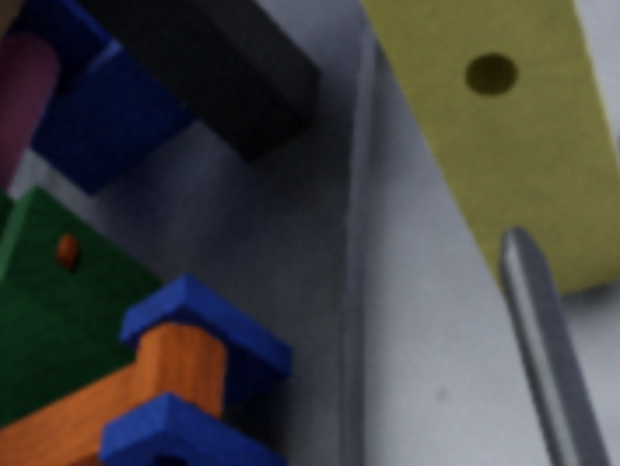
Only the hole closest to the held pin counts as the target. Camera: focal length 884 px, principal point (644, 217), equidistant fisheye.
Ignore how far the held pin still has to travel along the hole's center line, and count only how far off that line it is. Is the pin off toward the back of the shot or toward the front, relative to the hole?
Toward the back

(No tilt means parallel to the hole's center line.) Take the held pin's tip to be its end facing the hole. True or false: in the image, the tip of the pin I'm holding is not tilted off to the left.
False

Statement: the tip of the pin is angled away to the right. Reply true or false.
false

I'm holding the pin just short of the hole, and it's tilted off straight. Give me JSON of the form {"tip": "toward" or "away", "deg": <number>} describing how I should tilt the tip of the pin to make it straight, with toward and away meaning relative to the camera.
{"tip": "away", "deg": 7}

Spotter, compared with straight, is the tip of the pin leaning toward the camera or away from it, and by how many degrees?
Toward the camera, 7°
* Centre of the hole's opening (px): (491, 75)
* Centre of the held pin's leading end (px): (513, 232)
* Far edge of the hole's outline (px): (493, 96)
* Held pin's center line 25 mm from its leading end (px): (566, 417)
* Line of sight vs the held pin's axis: 55°
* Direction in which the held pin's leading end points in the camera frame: [-0.30, -0.78, 0.55]

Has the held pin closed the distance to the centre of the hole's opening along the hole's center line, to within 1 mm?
No
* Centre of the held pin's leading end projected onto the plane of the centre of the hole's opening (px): (500, 109)
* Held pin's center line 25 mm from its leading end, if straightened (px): (536, 410)
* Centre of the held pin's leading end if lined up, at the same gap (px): (503, 197)
